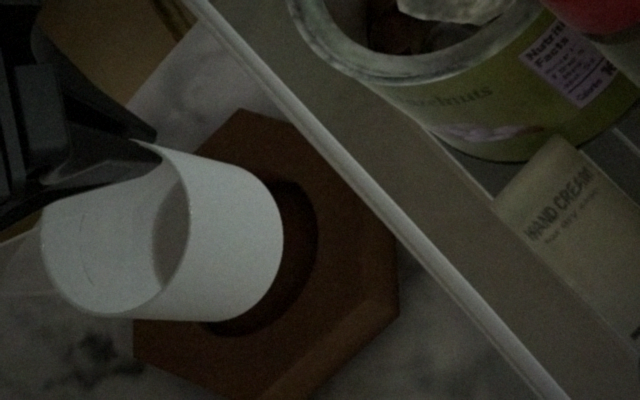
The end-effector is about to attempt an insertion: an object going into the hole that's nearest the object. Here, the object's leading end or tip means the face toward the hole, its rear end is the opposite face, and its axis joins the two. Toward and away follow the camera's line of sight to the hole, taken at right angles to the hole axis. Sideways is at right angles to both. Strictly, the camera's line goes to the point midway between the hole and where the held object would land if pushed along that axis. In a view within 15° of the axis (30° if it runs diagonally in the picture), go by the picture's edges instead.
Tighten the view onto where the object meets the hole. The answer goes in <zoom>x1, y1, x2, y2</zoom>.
<zoom>100, 100, 400, 400</zoom>
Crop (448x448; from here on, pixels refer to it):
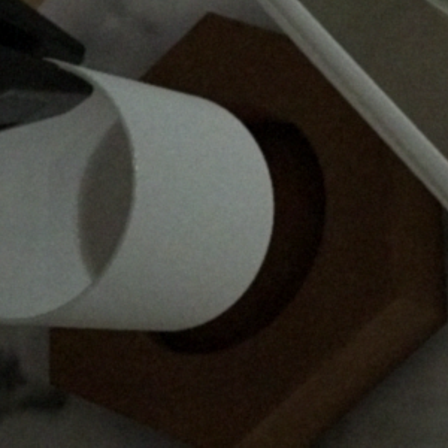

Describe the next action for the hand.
Swing the object's rear end 11° up in the image and 8° away from the camera, pivoting on its leading end. Then guide it straight in.

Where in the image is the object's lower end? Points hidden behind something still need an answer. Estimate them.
[176, 212]

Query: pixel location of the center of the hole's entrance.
[213, 226]

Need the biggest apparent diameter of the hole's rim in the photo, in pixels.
263

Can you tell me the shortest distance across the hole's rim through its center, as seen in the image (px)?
205

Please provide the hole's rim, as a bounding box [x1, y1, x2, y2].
[105, 102, 325, 354]

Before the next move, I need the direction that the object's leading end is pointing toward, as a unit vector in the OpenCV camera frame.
[0.50, 0.09, 0.86]

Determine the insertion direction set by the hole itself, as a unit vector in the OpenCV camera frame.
[0.53, 0.31, 0.79]

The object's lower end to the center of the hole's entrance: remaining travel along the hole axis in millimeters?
12 mm

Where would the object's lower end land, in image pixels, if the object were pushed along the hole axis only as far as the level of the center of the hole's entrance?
[211, 230]

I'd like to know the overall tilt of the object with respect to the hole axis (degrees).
14
